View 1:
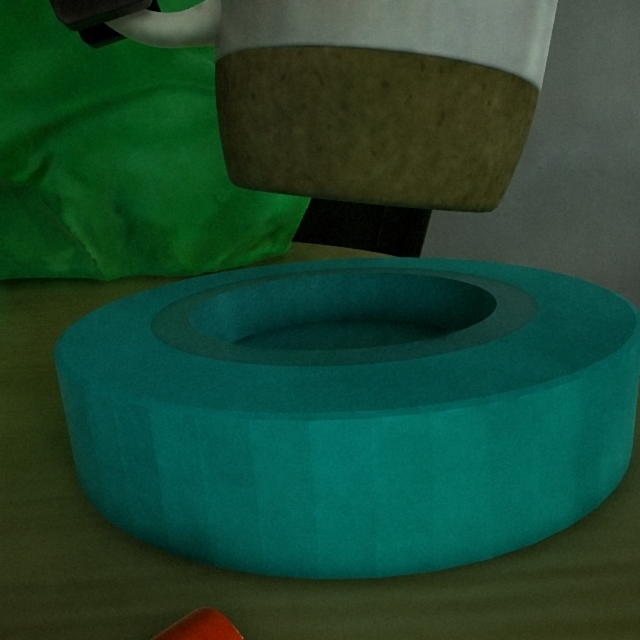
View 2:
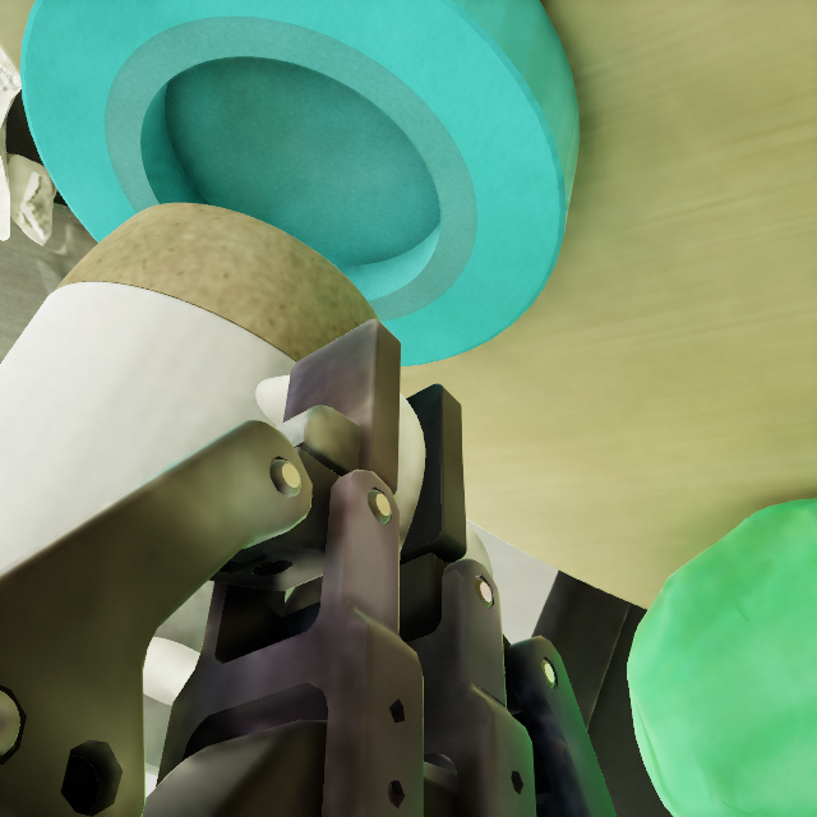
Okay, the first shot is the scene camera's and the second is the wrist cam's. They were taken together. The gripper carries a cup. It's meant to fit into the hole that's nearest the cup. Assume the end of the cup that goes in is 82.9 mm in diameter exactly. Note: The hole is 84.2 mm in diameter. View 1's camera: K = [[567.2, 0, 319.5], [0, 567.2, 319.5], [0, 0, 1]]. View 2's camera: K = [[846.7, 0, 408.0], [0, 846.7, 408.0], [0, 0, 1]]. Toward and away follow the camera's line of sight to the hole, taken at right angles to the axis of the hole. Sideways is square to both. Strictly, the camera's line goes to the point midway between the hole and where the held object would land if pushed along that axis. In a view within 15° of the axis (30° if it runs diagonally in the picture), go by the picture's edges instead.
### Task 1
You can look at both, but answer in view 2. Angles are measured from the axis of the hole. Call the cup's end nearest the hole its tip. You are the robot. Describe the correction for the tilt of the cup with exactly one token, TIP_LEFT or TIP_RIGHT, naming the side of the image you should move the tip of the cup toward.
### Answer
TIP_LEFT
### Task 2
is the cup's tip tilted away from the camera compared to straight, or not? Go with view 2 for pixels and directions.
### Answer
no
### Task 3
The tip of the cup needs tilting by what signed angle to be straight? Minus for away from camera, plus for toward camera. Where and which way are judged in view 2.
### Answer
-8.2°
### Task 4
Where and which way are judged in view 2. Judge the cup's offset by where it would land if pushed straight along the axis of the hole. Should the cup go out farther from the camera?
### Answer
No
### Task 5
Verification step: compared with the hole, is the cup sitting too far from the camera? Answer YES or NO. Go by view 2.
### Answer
YES
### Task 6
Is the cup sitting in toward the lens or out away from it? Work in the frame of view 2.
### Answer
out
